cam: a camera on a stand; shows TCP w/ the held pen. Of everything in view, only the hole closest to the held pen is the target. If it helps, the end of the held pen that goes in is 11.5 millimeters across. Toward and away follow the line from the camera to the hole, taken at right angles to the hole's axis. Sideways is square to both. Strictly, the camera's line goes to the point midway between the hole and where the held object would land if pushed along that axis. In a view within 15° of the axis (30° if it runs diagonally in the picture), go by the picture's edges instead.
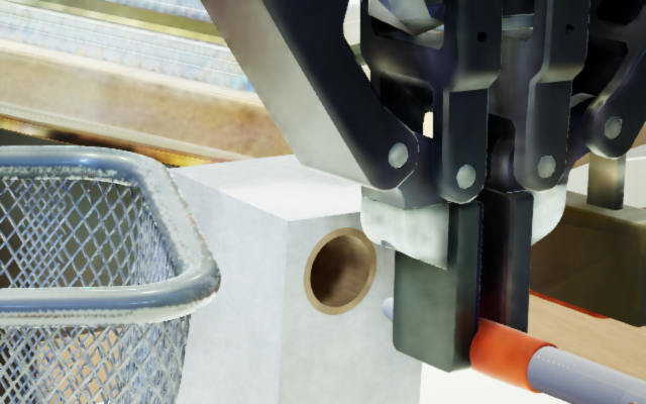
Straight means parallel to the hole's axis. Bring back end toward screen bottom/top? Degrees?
Toward screen bottom, 2°
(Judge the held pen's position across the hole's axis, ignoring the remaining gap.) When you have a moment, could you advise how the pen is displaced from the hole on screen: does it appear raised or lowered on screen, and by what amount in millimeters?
Lowered, 3 mm
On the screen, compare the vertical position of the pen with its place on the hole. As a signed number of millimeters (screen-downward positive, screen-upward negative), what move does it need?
-3 mm
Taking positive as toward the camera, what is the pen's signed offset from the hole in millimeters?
-13 mm
